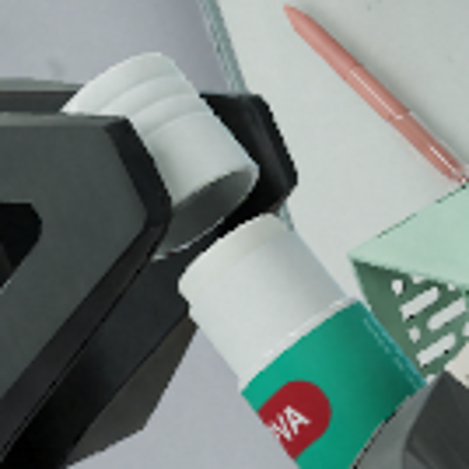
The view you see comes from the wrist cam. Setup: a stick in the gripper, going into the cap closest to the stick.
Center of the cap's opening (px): [199, 213]
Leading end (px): [225, 249]
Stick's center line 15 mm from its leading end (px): [296, 340]
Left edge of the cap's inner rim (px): [145, 254]
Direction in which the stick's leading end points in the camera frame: [-0.62, -0.78, 0.07]
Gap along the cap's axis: 7 mm
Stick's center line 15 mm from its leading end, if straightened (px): [296, 339]
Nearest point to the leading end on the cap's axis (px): [232, 255]
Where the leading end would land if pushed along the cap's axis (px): [191, 206]

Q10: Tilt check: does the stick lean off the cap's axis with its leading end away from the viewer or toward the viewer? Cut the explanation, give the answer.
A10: Toward

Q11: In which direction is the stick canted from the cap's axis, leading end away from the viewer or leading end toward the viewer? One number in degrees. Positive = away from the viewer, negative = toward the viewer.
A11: -3.7

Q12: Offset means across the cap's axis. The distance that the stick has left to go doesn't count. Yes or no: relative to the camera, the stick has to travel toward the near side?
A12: No
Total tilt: 3.7°
